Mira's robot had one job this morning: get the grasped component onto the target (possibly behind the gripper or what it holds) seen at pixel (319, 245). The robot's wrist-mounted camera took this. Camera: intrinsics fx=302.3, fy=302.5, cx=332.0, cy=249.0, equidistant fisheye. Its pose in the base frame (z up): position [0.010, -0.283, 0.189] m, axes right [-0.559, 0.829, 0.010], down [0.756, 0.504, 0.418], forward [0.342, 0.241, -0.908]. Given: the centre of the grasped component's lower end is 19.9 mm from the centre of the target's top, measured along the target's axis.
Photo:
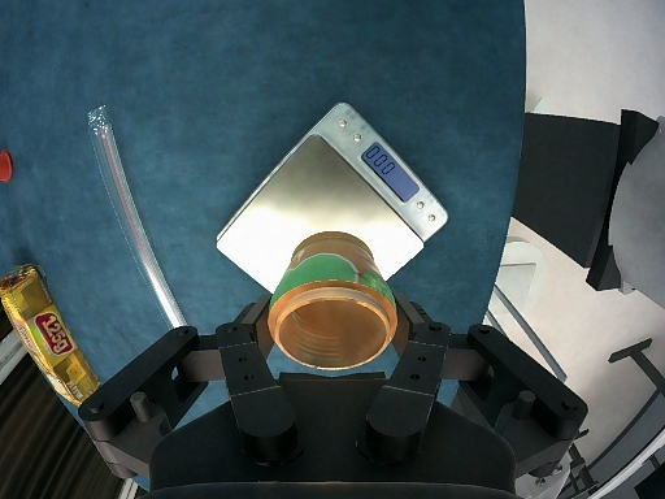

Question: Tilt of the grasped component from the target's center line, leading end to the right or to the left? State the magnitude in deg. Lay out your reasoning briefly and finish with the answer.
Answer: Leading end at (332, 266)
50 mm back along its center line: (332, 336)
If it were straight, that would be at (333, 322)
The difference has a component of 0.0 px to the left
At about 2.32 px/mm, that's 0.0 / 2.32 = 0.0 mm
Its tail end leans asin(0.0 / 50) = 0° that way
Answer: 0 degrees
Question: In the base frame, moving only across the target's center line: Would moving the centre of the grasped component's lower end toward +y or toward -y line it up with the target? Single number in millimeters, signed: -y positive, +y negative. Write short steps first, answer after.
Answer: Move to the right ≈ -8.1 mm, along [-0.53, 0.85, 0.00]
Move further from the camera ≈ -3.8 mm, along [0.85, 0.53, 0.00]
y: -8.1 × 0.85 + -3.8 × 0.53 = -8.9 mm
Answer: 8.9
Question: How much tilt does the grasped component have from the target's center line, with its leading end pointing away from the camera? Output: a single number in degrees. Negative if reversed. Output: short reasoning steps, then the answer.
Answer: Leading end at (332, 266)
50 mm back along its center line: (332, 336)
If it were straight, that would be at (333, 322)
The difference has a component of 14.9 px further from the camera
At about 1.77 px/mm, that's 14.9 / 1.77 = 8.4 mm
Its tail end leans asin(8.4 / 50) = 10° that way, so its leading end points nearer to the camera
Answer: -10
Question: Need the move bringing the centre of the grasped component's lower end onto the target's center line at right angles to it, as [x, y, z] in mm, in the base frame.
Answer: [1.1, -8.9, 0.0]
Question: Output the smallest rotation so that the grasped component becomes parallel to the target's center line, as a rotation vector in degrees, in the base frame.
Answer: [5, -8, 0]
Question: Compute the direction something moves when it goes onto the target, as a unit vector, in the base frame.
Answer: [0.00, 0.00, -1.00]
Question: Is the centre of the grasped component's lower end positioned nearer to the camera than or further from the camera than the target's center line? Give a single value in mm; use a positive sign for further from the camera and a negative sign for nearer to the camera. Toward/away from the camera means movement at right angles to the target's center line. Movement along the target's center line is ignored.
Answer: 3.8
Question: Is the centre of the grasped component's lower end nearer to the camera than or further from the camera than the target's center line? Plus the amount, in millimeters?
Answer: Further, 3.8 mm
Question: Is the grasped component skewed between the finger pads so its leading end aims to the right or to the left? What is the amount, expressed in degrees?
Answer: 0 degrees
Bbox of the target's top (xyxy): [212, 130, 428, 332]
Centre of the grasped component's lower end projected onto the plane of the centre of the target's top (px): (332, 251)
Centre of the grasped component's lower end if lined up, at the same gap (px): (318, 260)
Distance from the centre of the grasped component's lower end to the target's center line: 9.0 mm
